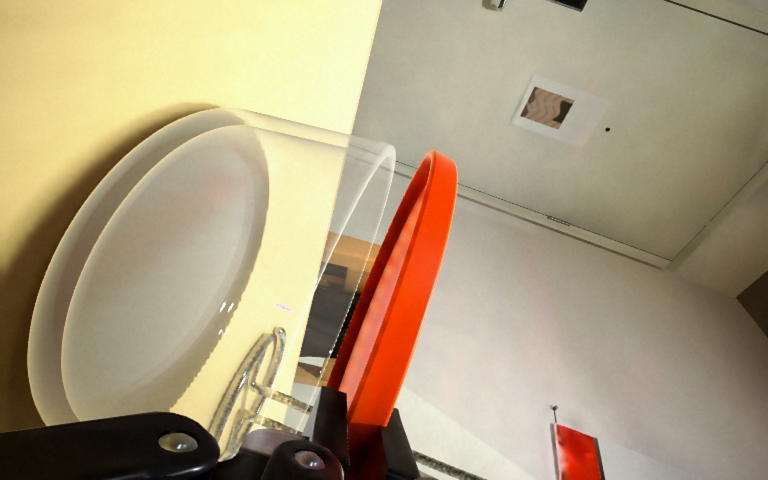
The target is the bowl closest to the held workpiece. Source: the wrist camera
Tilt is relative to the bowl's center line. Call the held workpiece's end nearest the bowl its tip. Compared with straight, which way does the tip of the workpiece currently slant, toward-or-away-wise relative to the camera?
Toward the camera
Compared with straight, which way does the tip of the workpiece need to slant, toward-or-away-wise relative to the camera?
Away from the camera
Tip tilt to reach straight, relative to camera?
5° away from the camera.
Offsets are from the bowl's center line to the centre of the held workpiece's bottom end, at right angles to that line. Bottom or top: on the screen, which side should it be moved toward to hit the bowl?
bottom
